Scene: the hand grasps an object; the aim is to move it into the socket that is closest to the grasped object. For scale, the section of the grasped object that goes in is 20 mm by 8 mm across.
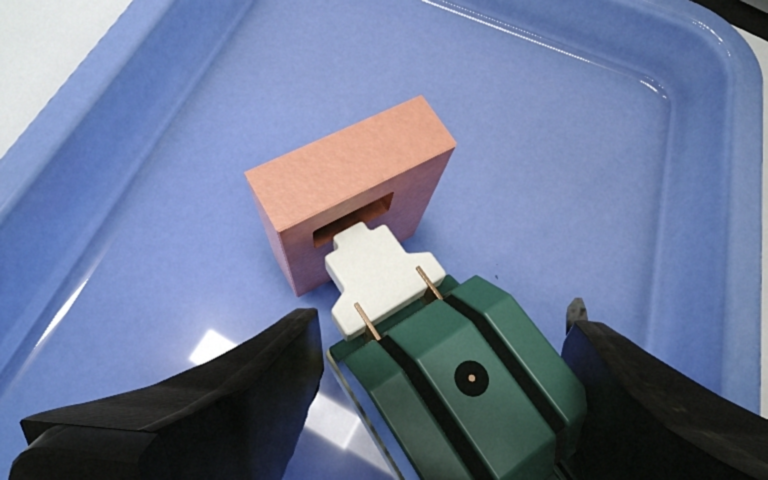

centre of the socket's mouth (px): [353, 220]
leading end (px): [347, 234]
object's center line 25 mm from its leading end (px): [395, 305]
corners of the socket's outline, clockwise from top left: [312, 231], [394, 190], [388, 211], [314, 248]
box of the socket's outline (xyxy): [312, 190, 394, 248]
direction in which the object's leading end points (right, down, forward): [-0.55, -0.77, 0.32]
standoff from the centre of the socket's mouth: 2.5 mm
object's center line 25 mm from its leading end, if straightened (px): [392, 309]
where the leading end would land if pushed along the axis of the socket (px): [342, 227]
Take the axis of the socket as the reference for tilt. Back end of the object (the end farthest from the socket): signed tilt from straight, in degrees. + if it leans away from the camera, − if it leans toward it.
-5°
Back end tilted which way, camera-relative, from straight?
Toward the camera.
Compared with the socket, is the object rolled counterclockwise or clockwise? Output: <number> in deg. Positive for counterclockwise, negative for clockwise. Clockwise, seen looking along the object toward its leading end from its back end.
-2
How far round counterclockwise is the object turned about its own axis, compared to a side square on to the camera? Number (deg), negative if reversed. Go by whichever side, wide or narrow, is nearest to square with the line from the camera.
-16
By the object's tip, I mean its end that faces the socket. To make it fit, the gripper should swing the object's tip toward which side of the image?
Right
